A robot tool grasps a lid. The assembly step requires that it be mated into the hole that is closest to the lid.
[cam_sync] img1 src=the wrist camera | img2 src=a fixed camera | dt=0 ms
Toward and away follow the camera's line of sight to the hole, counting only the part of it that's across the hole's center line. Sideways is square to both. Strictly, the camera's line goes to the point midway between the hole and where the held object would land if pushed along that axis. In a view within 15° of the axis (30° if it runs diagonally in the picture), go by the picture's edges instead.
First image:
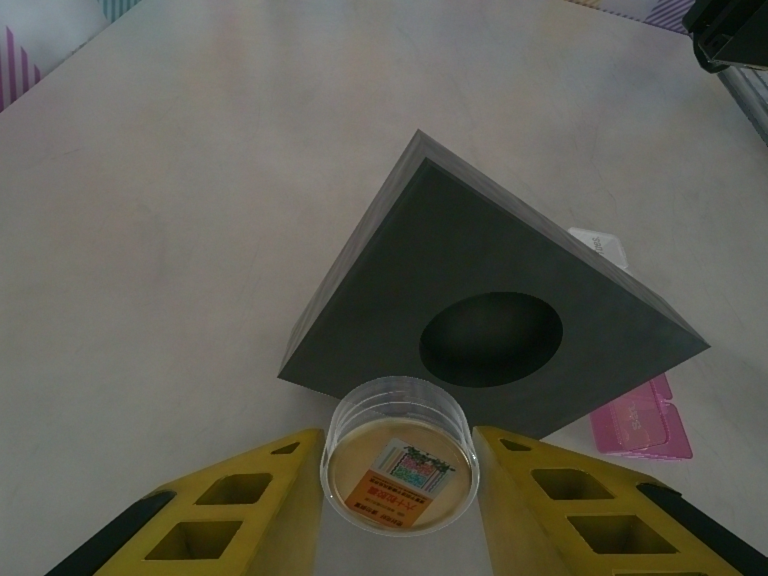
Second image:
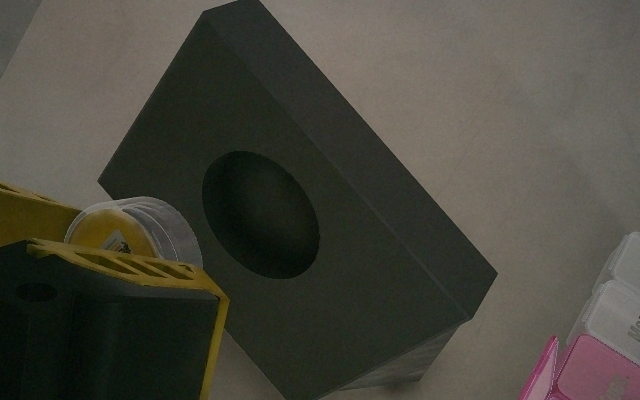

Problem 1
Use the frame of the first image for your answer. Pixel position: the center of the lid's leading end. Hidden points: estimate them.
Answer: (398, 435)
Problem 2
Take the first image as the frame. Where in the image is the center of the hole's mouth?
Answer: (488, 345)
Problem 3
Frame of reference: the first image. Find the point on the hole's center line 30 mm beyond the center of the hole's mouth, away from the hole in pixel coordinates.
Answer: (522, 453)
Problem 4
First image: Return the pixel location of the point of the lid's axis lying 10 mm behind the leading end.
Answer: (398, 464)
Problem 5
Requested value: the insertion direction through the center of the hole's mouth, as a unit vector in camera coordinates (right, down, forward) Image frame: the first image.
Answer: [0.01, -0.62, 0.78]
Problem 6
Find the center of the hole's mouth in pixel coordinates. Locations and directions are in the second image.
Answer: (258, 217)
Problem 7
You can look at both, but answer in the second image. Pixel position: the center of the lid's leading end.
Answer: (149, 263)
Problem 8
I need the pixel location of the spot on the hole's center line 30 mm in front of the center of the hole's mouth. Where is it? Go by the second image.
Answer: (185, 273)
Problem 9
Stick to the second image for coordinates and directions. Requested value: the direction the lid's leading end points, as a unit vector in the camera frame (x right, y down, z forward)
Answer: [0.45, -0.10, 0.89]
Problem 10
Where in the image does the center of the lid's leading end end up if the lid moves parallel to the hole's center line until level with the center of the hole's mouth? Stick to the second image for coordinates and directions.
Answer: (185, 237)
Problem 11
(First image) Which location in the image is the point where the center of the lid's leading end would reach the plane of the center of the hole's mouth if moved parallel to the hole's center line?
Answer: (397, 386)
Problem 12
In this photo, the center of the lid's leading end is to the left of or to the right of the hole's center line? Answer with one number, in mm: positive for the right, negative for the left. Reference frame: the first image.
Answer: -29
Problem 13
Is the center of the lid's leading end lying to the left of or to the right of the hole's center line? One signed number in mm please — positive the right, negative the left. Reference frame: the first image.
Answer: -29
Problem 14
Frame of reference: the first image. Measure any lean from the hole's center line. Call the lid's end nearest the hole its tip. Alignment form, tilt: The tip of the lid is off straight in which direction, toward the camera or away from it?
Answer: The tip is off straight by 20° away from the camera.
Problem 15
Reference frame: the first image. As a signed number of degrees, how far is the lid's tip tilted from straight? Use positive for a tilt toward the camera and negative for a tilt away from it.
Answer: -20°
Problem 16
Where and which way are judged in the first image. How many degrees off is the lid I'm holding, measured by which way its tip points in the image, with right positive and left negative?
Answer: -2°
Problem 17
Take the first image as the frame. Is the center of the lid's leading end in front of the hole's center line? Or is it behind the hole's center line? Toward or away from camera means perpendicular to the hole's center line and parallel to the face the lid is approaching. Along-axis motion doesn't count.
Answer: Behind
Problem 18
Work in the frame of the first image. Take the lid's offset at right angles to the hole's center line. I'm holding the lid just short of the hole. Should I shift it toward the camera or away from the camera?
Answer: I should shift it toward the camera.
